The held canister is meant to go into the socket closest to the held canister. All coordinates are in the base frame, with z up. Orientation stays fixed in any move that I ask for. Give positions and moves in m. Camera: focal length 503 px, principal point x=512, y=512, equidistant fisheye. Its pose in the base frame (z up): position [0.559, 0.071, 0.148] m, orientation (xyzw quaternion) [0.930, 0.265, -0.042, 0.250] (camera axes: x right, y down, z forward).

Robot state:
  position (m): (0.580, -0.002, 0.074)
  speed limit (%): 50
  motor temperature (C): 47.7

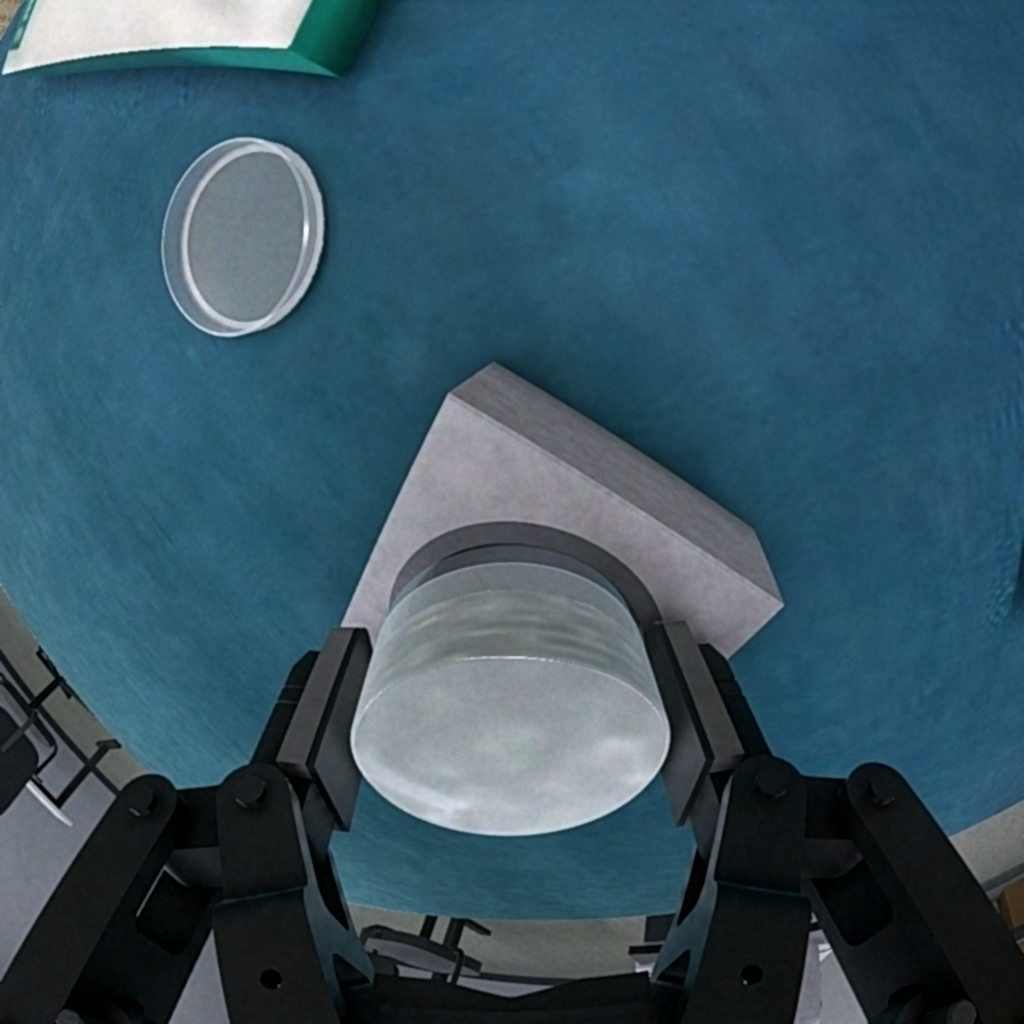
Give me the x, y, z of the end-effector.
(0.580, -0.002, 0.074)
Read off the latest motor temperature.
47.7 C
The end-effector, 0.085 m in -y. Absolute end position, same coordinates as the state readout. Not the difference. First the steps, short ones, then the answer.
Now at (0.580, -0.002, 0.074)
Move by (0.000, -0.085, 0.000)
x: 0.580 + 0.000 = 0.580
y: -0.002 - 0.085 = -0.087
z: 0.074 + 0.000 = 0.074
=> (0.580, -0.087, 0.074)
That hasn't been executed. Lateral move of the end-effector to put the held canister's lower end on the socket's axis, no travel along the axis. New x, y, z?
(0.583, -0.005, 0.074)
